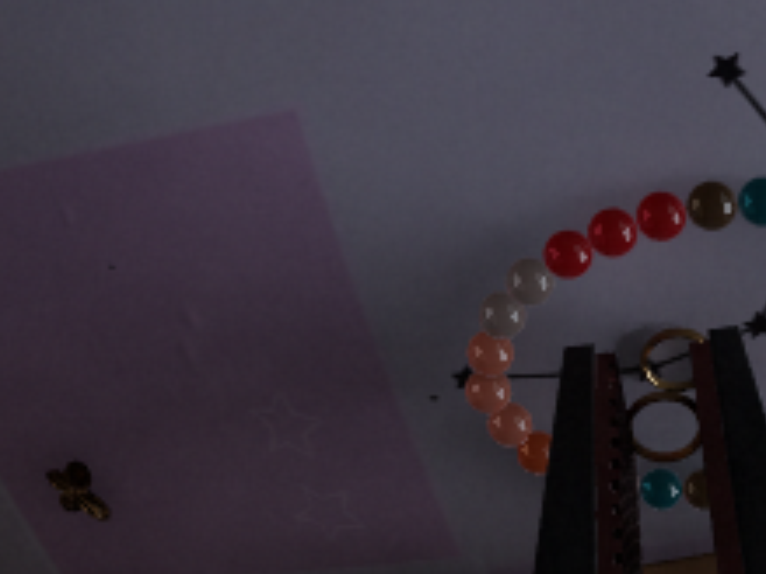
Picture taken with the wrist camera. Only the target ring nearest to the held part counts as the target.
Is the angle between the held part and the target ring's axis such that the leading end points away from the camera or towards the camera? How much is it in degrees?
7 degrees away
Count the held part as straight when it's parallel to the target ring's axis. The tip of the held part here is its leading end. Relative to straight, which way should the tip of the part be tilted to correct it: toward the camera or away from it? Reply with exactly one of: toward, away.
toward
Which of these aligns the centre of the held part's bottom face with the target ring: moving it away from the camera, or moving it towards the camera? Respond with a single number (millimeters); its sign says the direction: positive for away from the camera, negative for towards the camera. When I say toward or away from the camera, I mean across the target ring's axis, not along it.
1
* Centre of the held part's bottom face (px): x=662, y=424
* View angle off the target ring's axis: 36 degrees
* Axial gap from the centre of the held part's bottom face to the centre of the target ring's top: 16 mm
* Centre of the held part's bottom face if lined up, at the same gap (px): x=687, y=425
